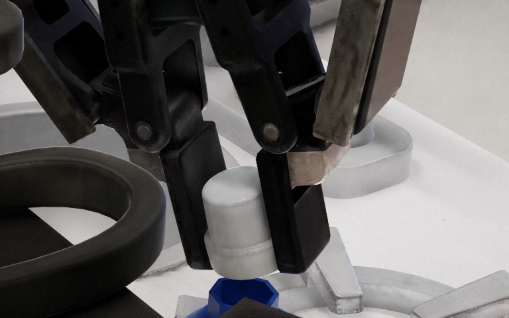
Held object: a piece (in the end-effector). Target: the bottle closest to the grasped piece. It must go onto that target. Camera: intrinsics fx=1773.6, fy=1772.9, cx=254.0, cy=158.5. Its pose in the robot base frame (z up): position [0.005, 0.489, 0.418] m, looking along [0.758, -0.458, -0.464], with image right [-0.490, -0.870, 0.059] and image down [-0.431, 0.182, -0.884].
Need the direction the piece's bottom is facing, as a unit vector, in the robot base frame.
[-0.09, -0.26, -0.96]
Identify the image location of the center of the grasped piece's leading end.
(254, 254)
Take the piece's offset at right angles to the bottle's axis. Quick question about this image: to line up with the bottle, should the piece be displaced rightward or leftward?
It should be displaced leftward.
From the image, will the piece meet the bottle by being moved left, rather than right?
Yes
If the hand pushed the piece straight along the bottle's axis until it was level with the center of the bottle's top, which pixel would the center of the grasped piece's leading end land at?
(251, 293)
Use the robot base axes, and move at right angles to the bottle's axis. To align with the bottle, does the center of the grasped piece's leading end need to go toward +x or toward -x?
+x
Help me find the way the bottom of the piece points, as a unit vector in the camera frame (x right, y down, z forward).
[0.22, 0.84, 0.50]
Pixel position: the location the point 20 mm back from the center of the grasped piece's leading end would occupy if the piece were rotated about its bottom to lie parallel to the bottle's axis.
(258, 191)
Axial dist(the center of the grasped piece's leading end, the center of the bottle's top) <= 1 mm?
No
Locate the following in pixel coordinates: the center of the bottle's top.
(243, 292)
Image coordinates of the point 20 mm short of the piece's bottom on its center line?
(238, 194)
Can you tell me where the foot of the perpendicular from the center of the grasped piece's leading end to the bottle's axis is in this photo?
(246, 253)
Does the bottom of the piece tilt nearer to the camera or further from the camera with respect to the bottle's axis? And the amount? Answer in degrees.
Further, 4°
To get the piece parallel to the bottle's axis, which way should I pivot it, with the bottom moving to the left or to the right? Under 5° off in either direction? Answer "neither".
Left
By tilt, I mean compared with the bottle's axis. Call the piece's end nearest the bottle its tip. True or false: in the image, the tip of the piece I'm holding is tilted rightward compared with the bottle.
True
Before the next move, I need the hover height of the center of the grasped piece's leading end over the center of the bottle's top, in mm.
12.9 mm
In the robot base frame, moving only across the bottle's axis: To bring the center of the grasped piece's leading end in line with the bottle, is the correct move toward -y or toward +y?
+y
